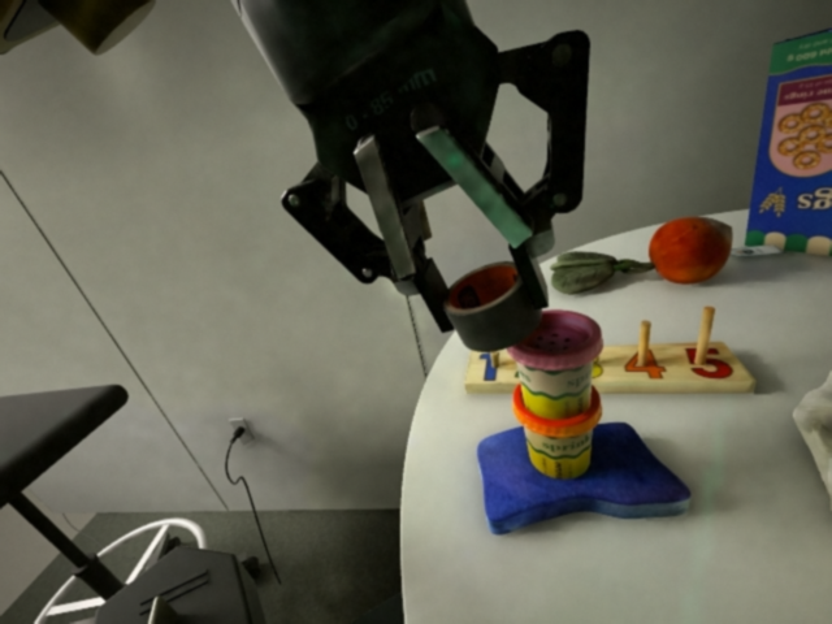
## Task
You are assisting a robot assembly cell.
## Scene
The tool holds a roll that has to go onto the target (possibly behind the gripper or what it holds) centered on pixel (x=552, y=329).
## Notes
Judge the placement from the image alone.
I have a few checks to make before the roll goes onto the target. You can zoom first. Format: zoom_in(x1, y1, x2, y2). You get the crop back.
zoom_in(330, 190, 660, 520)
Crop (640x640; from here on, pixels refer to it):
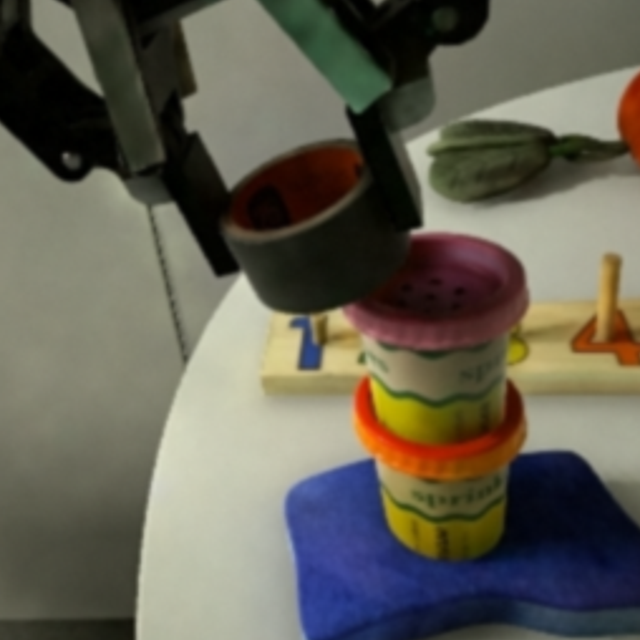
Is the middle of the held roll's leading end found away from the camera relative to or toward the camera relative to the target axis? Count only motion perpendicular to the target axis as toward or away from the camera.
toward
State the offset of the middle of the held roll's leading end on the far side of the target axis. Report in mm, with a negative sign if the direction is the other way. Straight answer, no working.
-7.3
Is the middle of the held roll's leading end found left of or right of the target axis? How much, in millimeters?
left, 27.2 mm
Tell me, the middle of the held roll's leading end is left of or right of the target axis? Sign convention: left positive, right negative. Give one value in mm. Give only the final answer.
+27.2
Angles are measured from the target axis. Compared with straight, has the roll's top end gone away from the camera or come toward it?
Toward
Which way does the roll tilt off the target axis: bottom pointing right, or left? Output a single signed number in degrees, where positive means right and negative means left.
+15.0
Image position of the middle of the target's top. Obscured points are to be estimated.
(429, 270)
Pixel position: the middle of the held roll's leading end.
(329, 259)
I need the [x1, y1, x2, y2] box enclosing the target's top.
[341, 230, 525, 320]
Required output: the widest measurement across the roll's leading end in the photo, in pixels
166 px
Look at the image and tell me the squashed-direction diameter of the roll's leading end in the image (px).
93 px
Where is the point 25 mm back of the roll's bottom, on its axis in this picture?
(294, 188)
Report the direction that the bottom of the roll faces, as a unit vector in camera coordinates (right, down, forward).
[0.47, 0.77, 0.44]
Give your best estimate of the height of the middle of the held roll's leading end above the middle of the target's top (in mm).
10.4 mm
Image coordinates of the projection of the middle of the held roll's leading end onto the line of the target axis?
(428, 239)
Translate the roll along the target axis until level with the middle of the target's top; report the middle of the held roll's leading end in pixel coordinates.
(332, 290)
